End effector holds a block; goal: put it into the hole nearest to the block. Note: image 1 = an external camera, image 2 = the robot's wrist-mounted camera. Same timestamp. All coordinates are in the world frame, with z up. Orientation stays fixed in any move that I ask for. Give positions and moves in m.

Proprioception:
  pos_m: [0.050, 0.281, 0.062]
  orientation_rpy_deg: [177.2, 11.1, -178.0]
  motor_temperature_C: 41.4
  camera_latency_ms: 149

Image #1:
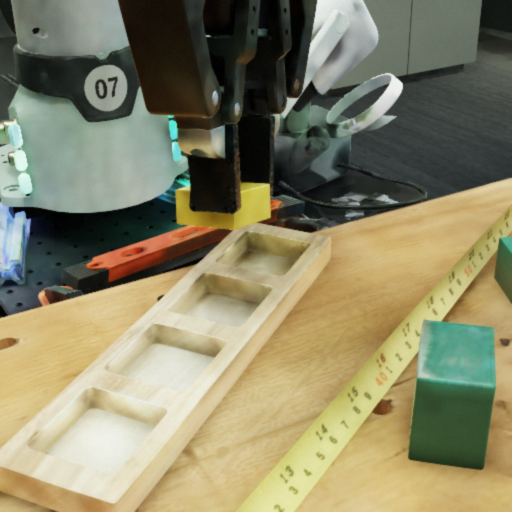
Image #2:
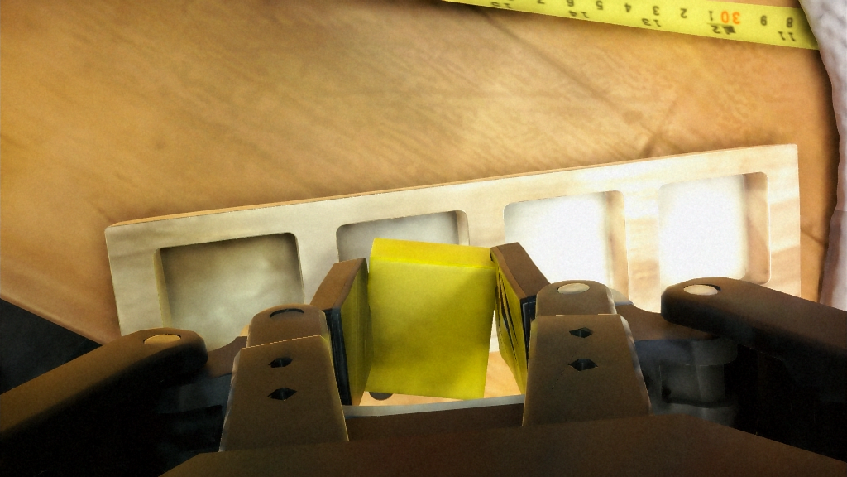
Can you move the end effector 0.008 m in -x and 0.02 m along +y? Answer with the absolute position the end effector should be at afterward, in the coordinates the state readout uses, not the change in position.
[0.042, 0.301, 0.062]
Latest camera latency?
149 ms
